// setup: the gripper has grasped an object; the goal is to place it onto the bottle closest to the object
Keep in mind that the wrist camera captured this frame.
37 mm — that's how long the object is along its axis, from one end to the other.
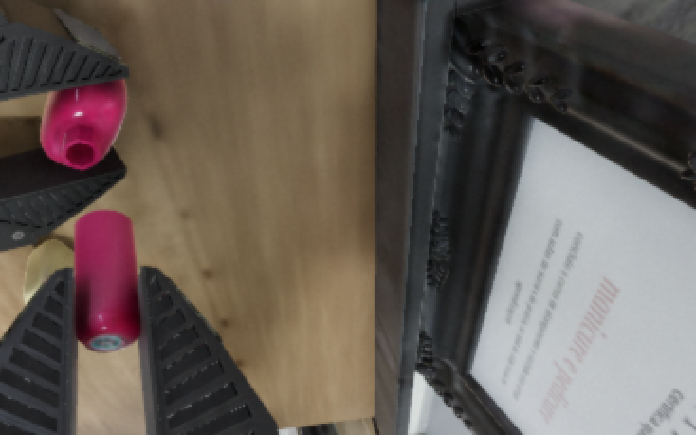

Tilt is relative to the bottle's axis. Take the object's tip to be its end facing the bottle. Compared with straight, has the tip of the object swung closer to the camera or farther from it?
closer

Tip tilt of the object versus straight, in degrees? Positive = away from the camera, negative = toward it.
-6°

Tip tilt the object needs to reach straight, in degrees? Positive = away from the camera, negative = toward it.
+6°

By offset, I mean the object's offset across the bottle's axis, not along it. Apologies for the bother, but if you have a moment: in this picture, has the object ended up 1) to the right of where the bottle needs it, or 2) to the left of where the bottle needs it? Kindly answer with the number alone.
1

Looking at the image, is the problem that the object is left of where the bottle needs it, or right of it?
It's right of it.

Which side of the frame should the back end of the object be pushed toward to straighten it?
Left
